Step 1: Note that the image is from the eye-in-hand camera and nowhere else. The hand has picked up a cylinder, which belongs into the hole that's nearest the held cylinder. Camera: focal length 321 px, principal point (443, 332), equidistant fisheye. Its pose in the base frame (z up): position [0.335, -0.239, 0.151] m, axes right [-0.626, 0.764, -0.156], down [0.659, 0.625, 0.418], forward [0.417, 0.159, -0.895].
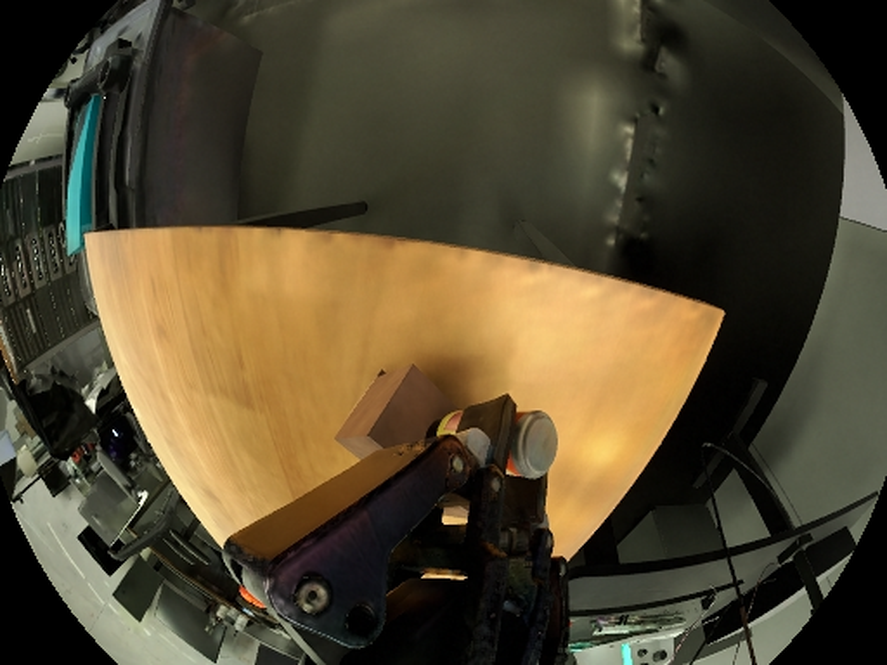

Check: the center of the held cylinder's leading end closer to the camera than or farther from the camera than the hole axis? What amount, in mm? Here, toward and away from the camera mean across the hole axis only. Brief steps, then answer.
Leading end at (456, 437), hole at (447, 445)
Gap along the axis ≈ 2.8 mm
Pushed straight in, it lands at (452, 438)
Its miss has a component of 6.2 px farther from the camera
Scale that way ≈ 1.48 px/mm
Offset = 6.2 / 1.48 = 4.2 mm
Answer: 4.2 mm farther

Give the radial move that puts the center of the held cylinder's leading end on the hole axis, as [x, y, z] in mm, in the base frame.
[1.9, -1.2, 5.1]

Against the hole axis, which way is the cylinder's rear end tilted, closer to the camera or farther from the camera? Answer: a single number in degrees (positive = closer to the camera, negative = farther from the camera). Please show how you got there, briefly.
If it were straight, the cylinder would be seen about 44° from end-on
It's seen about 41° from end-on
Its rear end leans 44 - 41 = 3° closer to the camera, so its leading end points farther from the camera
Answer: 3

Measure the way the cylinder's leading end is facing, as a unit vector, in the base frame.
[0.82, -0.25, -0.51]

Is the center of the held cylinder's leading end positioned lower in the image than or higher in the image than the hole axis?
Higher

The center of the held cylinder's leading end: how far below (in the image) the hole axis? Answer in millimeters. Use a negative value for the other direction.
-3.5

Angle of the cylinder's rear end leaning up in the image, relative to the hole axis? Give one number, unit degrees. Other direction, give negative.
-8

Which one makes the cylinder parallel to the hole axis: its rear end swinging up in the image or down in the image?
Up

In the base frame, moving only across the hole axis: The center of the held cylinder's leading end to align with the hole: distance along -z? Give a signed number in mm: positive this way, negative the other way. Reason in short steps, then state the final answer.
Move down in the image ≈ 3.5 mm, along [0.43, 0.60, 0.68]
Move farther from the camera ≈ -4.2 mm, along [-0.08, 0.77, -0.63]
z: 3.5 × 0.68 + -4.2 × -0.63 = 5.0 mm
Answer: -5.0

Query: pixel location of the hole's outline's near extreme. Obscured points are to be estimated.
(424, 447)

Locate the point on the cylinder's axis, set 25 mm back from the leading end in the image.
(494, 441)

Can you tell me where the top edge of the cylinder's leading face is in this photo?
(456, 411)

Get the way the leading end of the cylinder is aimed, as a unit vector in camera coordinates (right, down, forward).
[-0.62, 0.17, 0.76]
